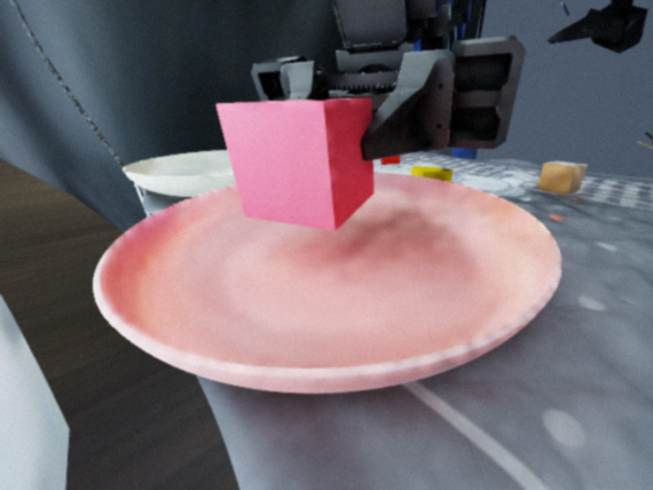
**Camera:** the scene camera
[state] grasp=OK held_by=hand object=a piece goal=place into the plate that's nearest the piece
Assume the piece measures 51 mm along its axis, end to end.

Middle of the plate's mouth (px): (343, 207)
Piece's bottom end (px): (315, 204)
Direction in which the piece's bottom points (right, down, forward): [0.03, 0.91, 0.42]
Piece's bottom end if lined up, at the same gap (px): (343, 201)
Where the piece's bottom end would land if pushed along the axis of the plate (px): (315, 210)

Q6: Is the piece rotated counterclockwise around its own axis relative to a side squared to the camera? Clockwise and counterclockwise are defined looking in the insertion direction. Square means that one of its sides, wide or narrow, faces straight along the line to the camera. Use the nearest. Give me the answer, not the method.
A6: No
